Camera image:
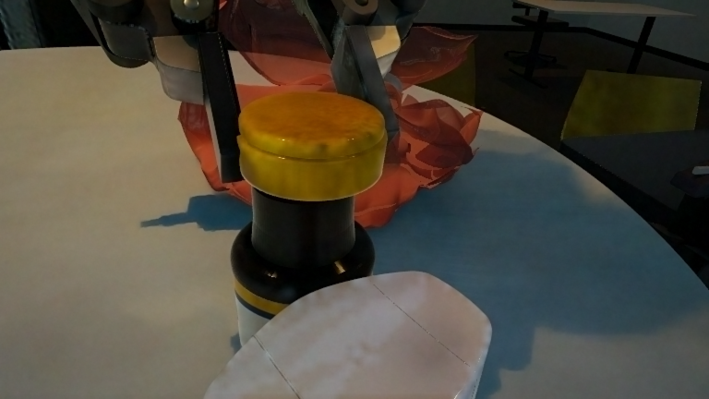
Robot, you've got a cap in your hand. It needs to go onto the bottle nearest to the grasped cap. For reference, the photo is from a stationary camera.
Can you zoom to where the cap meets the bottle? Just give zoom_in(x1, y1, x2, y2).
zoom_in(200, 70, 450, 320)
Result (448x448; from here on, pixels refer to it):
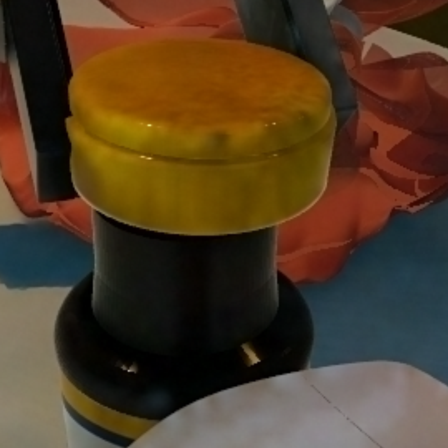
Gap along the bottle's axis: 7.2 mm
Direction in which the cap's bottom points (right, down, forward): [-0.06, 0.85, 0.52]
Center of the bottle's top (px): (186, 191)
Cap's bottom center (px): (201, 168)
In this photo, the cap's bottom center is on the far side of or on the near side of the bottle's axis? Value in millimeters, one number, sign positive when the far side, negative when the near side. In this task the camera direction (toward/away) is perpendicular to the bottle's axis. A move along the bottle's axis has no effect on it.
-5.7
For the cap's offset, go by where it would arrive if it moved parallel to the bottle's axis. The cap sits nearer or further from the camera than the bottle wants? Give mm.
Nearer, 5.7 mm.
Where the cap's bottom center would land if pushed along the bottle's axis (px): (201, 208)
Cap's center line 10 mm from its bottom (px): (201, 109)
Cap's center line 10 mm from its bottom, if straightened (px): (201, 109)
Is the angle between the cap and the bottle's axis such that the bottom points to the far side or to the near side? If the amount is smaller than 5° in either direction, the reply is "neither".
neither
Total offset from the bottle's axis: 6.2 mm
